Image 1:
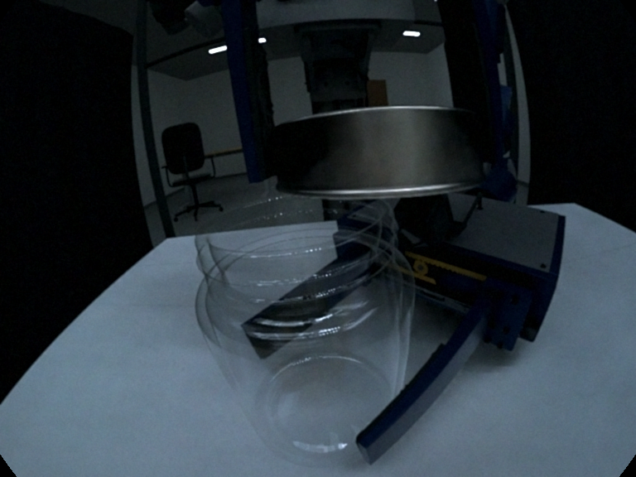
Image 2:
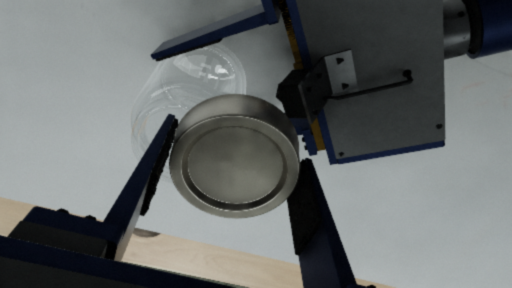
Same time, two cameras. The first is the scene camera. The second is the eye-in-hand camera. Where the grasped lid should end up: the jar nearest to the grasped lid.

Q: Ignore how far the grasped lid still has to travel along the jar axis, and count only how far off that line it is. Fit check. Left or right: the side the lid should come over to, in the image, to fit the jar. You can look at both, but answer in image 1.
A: Left

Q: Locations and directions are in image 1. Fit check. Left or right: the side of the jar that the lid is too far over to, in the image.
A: Right

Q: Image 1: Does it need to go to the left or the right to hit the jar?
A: left

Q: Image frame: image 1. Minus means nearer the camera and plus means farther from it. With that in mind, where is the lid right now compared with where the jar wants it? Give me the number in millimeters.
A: +16 mm

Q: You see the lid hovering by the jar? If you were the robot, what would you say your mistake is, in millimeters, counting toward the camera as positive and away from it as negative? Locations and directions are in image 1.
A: -16 mm

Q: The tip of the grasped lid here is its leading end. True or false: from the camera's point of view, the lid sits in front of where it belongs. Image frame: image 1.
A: False
